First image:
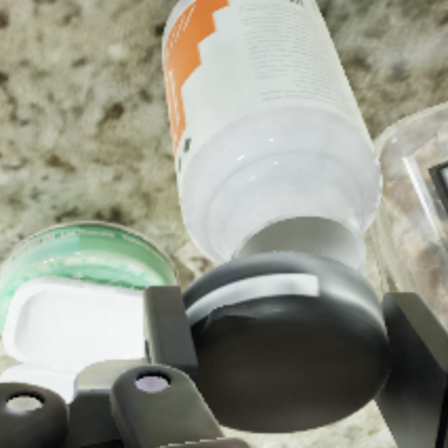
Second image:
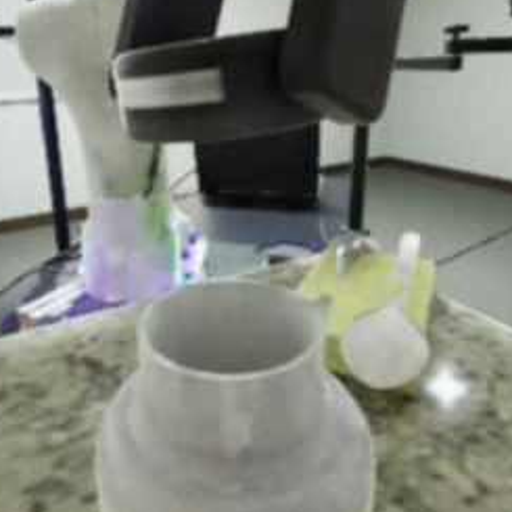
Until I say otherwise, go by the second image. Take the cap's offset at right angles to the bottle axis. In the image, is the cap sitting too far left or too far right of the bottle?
Right

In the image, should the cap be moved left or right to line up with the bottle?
Left

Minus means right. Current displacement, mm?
-0.9 mm

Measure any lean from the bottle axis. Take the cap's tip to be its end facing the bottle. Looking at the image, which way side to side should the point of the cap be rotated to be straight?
Left

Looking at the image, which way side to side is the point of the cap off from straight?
Right

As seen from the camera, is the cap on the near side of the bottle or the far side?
far

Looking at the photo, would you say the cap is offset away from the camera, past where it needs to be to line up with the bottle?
Yes
